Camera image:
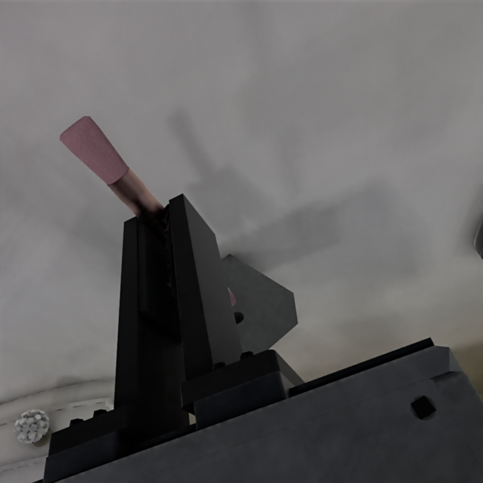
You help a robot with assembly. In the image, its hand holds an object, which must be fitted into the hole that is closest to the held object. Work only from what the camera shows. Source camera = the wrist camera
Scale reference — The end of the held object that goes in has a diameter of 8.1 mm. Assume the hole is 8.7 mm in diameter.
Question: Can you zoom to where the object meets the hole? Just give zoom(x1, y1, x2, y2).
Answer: zoom(190, 260, 290, 360)
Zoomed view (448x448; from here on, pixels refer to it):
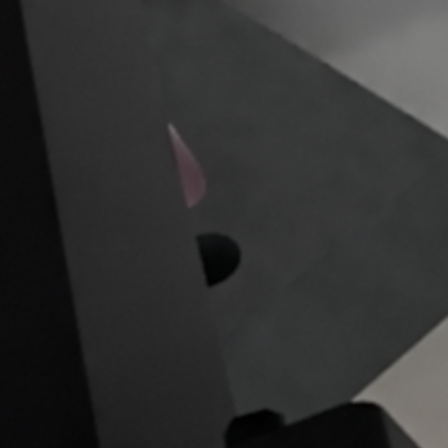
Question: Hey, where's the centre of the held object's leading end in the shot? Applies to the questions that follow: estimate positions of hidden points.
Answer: [191, 194]
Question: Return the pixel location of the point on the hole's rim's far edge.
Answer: [198, 234]
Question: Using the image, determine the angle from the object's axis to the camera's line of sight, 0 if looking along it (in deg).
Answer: 39 deg
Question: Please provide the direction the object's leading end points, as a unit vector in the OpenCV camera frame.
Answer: [0.41, 0.58, 0.70]
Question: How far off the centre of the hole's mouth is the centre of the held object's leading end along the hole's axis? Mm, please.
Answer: 11.0 mm
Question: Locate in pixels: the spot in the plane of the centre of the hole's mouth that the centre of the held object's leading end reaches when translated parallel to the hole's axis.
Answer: [208, 258]
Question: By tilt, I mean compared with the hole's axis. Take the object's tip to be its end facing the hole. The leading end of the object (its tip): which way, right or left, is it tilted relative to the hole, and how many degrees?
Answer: Right, 16°
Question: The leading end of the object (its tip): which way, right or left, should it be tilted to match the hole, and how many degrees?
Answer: Left, 16°
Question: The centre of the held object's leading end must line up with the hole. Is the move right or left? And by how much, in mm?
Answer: Left, 0.4 mm
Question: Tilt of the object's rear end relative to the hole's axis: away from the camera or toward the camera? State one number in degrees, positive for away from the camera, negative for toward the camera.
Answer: -9
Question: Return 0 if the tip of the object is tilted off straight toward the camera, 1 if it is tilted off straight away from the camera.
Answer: 1
